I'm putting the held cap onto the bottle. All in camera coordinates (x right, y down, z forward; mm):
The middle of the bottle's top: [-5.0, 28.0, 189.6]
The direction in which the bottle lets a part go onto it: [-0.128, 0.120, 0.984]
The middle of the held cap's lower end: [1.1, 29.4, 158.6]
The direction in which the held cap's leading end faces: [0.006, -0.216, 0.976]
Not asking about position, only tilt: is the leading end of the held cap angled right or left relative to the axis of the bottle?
Right

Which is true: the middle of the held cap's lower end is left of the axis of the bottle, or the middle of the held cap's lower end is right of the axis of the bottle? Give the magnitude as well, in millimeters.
Right, 2.2 mm

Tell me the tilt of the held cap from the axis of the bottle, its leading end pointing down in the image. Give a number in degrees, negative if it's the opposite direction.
-19

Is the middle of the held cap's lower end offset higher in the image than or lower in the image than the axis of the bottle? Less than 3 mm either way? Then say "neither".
Lower
